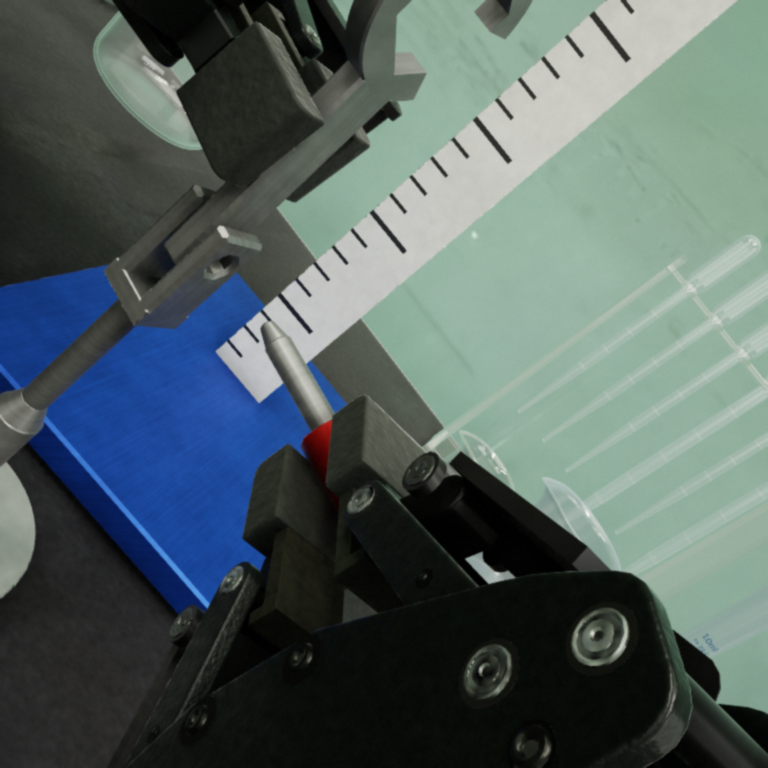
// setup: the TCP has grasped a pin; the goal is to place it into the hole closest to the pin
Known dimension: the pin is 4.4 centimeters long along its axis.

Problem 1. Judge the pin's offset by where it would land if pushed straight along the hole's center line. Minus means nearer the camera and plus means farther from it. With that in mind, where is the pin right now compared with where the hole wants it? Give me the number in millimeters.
-3 mm
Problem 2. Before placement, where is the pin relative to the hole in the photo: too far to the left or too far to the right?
It's too far to the right.
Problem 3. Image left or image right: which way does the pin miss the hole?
Image right
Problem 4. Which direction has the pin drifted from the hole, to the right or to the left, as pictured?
It has drifted to the right.
